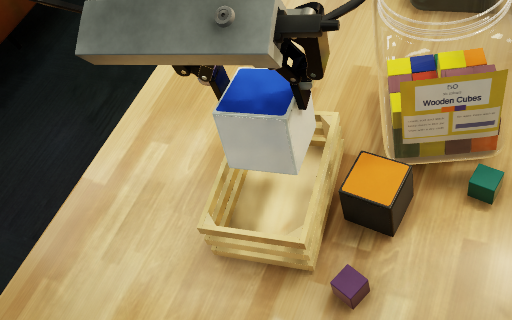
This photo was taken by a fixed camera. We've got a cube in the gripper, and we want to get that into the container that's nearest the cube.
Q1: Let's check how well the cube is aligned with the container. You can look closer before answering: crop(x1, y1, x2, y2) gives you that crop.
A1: crop(120, 90, 350, 320)
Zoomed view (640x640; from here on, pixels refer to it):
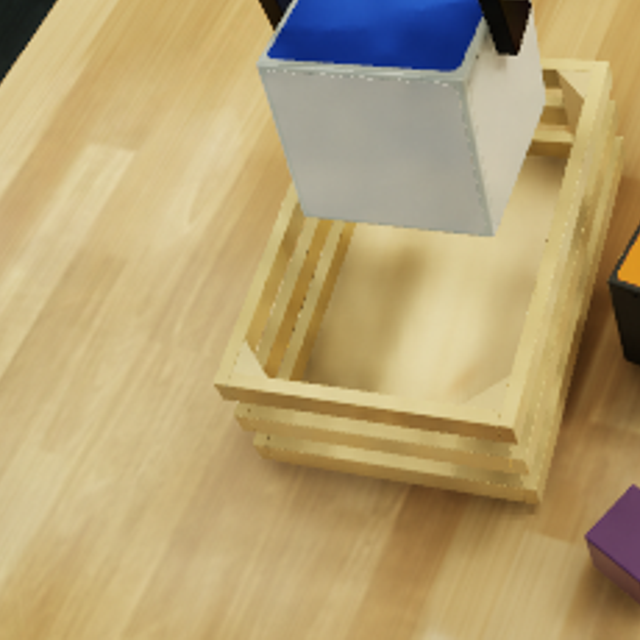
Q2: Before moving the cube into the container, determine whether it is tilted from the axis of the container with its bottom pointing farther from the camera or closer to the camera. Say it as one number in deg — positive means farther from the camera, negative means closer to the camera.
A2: -7.7
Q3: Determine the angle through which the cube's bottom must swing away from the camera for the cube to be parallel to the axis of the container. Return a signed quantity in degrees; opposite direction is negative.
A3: 7.7
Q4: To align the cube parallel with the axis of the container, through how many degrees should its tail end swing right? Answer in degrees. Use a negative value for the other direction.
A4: -4.9
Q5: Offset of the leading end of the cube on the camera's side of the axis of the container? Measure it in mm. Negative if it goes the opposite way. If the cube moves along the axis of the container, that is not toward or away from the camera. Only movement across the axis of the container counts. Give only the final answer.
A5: -7.6
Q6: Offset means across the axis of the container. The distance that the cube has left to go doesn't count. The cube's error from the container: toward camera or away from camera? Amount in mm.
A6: Away from camera, 7.6 mm.
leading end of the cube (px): (427, 159)
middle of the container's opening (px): (418, 215)
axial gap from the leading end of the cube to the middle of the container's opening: 19.5 mm
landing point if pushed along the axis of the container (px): (438, 191)
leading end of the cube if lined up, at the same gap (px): (406, 183)
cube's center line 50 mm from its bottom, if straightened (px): (395, 67)
